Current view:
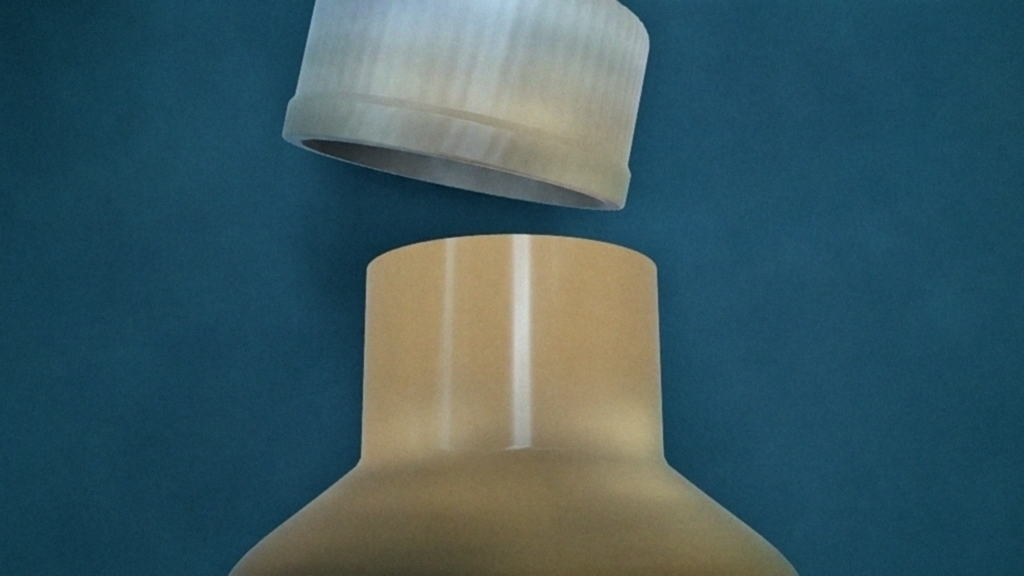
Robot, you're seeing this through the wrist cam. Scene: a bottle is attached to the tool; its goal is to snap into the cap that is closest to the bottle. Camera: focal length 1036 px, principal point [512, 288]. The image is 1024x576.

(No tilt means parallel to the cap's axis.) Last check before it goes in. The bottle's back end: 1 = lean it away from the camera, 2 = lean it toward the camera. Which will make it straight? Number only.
1

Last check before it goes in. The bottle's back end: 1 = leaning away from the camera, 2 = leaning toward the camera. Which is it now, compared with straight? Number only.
2

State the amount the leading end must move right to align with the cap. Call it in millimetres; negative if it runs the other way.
-9

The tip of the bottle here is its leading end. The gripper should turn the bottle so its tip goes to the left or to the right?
So the tip goes to the right.

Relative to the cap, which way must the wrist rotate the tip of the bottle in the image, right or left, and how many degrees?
Right, 11 degrees

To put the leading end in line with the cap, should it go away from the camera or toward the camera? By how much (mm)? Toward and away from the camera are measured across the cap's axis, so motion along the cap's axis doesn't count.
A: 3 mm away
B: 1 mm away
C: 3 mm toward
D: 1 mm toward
A

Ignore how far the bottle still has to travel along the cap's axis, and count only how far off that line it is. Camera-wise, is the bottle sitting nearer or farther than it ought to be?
nearer
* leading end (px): [511, 274]
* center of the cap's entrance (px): [454, 175]
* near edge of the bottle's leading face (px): [517, 234]
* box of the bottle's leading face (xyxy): [367, 234, 655, 305]
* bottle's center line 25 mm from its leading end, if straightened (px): [469, 481]
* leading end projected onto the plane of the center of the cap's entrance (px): [529, 188]
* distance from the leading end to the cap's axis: 9 mm
